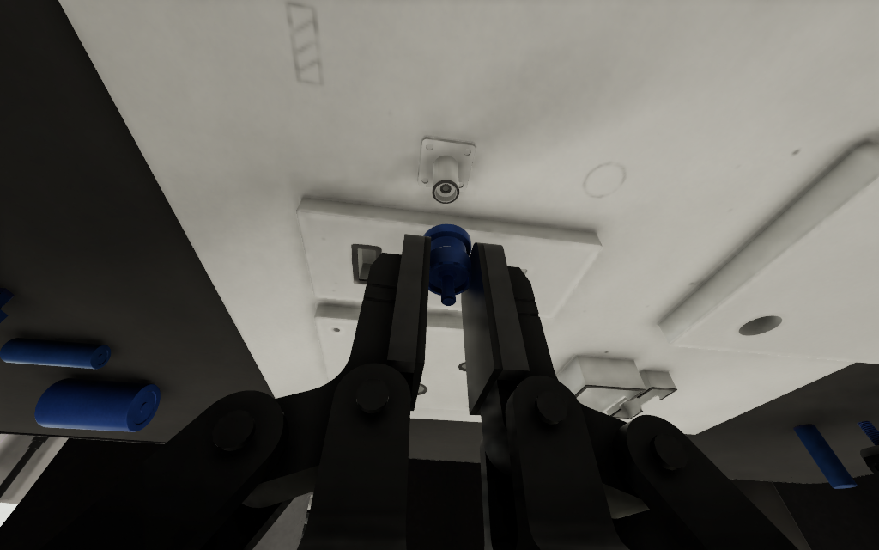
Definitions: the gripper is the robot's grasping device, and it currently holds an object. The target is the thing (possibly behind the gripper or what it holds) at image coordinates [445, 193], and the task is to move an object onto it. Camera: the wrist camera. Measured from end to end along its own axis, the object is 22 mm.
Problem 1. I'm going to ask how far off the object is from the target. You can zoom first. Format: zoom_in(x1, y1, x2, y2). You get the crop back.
zoom_in(320, 110, 540, 330)
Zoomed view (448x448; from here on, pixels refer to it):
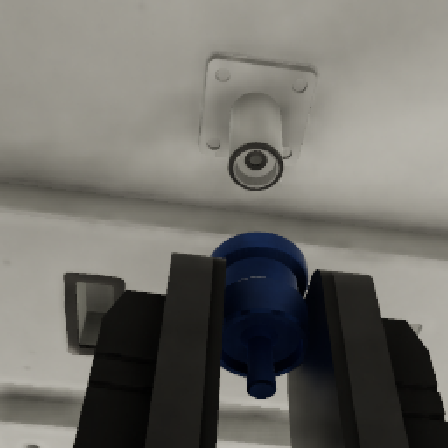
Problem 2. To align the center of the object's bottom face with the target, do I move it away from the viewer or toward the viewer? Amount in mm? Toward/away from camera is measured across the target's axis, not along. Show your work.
Leading end at [257, 269], target at [256, 169]
Gap along the axis ≈ 14.5 mm
Pushed straight on, it lands at [256, 208]
Its miss has a component of 39.1 px away from the viewer
Scale that way ≈ 5.41 px/mm
Offset = 39.1 / 5.41 = 7.2 mm
Answer: 7.2 mm toward
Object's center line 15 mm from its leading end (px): [258, 346]
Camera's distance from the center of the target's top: 10.5 cm
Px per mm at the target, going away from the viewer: 5.7
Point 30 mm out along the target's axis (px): [257, 311]
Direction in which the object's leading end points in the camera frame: [0.00, -0.72, 0.69]
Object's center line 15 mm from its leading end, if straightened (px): [258, 347]
